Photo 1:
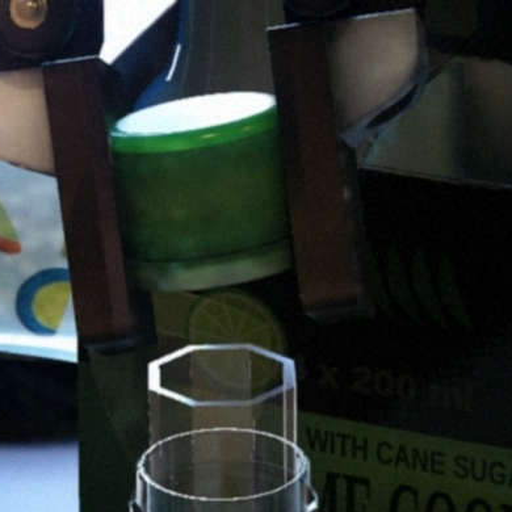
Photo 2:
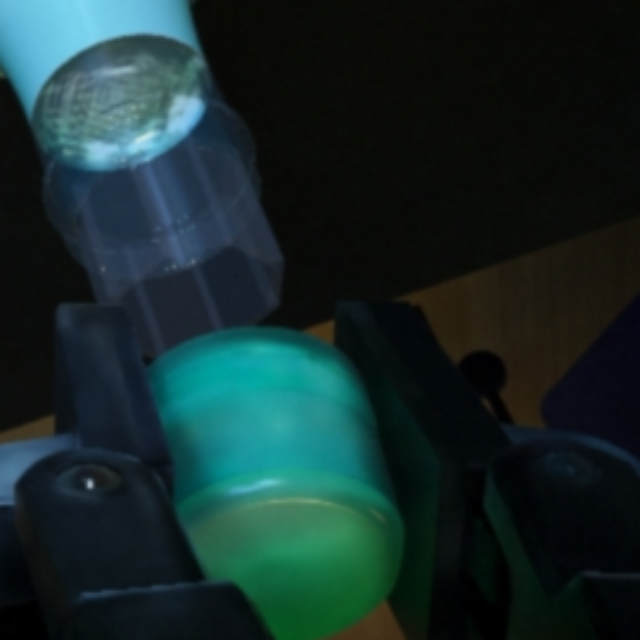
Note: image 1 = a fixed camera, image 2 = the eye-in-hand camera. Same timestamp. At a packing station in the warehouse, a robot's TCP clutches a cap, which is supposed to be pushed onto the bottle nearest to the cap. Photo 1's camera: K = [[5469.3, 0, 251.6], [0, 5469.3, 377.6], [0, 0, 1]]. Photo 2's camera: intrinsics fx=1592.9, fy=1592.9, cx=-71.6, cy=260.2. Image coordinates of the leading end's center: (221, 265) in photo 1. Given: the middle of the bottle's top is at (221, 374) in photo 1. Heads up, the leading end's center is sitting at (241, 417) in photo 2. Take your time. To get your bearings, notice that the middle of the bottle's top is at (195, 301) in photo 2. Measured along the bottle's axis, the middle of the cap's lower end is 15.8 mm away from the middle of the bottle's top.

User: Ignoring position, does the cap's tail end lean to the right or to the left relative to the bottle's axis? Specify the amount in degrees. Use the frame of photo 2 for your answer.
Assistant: 6° left

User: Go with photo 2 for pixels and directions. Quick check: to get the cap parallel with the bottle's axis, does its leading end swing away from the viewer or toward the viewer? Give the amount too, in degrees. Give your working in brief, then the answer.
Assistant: If it were straight, the cap would be seen about 58° from end-on
It's seen about 46° from end-on
Its tail end leans 58 - 46 = 12° toward the viewer, so its leading end points away from the viewer
=> 12° toward

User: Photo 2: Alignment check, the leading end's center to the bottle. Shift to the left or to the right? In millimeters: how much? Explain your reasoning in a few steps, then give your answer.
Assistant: Leading end at (241, 417), bottle at (195, 301)
Gap along the axis ≈ 15.8 mm
Pushed straight on, it lands at (196, 300)
Its miss has a component of 1.6 px to the right
Scale that way ≈ 9.31 px/mm
Offset = 1.6 / 9.31 = 0.2 mm
=> 0.2 mm left
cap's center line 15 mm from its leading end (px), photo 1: (202, 154)
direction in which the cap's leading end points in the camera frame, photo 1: [0.16, 0.96, 0.24]
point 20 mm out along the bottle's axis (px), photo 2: (252, 451)
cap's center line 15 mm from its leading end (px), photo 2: (266, 529)
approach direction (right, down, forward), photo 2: [-0.18, -0.74, 0.65]
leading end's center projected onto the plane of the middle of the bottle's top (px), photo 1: (222, 374)
